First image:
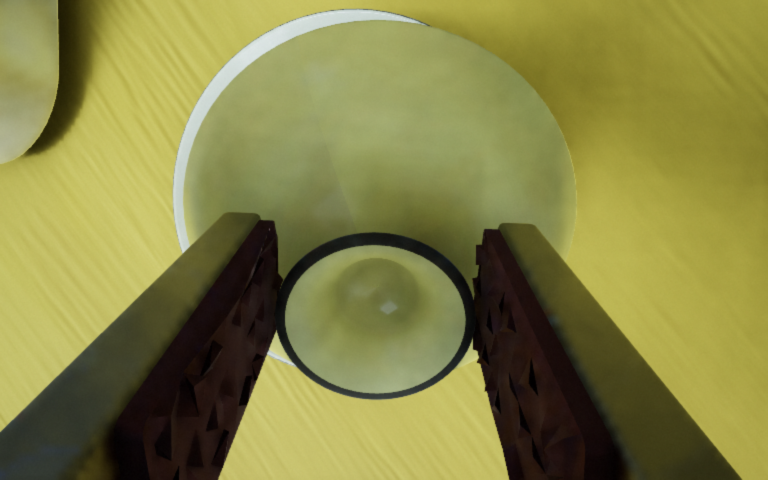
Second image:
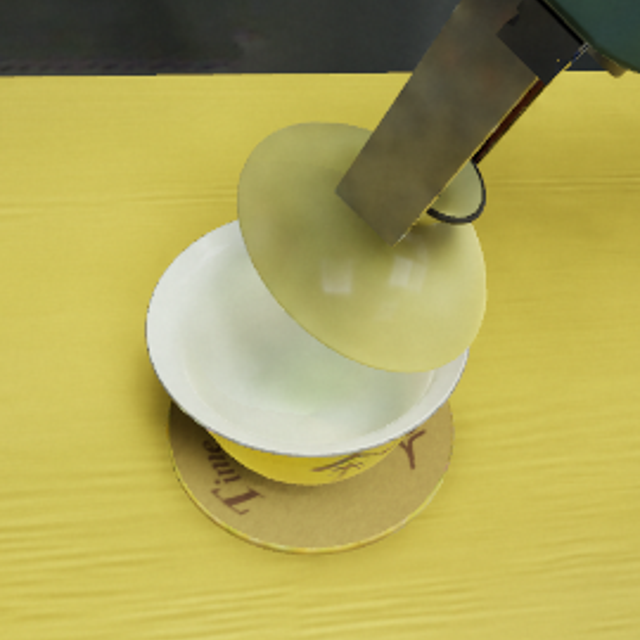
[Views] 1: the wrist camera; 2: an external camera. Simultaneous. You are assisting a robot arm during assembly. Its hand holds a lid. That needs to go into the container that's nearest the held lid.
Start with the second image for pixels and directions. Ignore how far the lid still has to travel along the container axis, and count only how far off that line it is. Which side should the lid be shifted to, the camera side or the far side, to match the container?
The camera side, 6.5 mm.
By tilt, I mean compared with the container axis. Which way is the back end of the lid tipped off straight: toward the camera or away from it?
The back end is tipped toward the camera.
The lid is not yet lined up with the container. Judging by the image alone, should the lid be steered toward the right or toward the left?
Toward the left
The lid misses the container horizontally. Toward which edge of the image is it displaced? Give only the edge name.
right
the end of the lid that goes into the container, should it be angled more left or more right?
right
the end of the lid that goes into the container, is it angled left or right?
left
